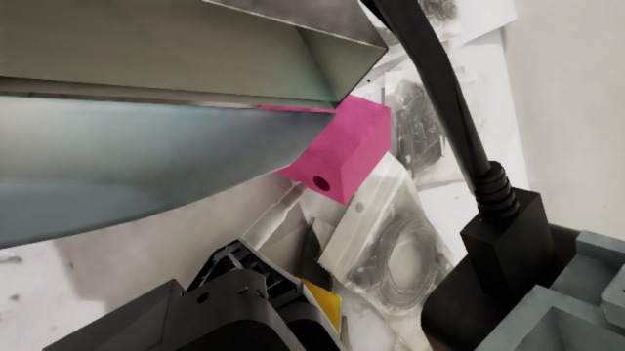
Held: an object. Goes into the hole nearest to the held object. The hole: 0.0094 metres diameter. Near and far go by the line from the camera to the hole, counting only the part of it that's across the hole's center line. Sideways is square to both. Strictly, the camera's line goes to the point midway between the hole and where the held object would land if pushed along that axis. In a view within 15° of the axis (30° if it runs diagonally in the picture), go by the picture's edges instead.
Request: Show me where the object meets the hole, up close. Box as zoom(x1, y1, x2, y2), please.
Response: zoom(250, 130, 360, 240)
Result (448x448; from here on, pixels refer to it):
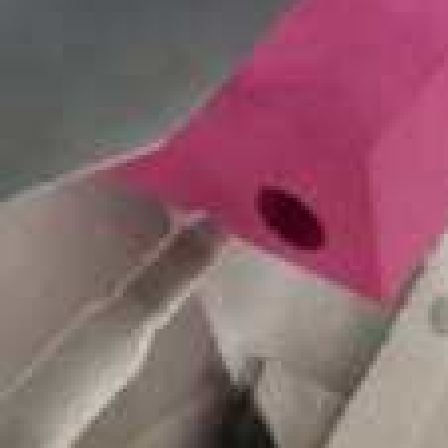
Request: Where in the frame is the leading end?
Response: (212, 228)
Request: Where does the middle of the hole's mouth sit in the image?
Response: (290, 219)
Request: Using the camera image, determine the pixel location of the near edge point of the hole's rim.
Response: (304, 204)
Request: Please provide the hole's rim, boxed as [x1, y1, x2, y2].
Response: [255, 187, 325, 251]
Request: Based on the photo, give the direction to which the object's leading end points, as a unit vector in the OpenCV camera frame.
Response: [0.58, -0.64, 0.50]
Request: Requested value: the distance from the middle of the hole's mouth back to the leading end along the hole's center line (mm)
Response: 3
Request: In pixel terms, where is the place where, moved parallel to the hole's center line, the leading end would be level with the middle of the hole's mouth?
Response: (226, 213)
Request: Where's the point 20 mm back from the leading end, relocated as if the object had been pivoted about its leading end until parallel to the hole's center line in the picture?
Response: (103, 352)
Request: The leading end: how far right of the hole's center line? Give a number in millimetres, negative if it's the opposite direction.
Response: -6
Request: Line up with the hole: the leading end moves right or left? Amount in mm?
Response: 6 mm right
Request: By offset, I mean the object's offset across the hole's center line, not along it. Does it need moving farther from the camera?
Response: No.
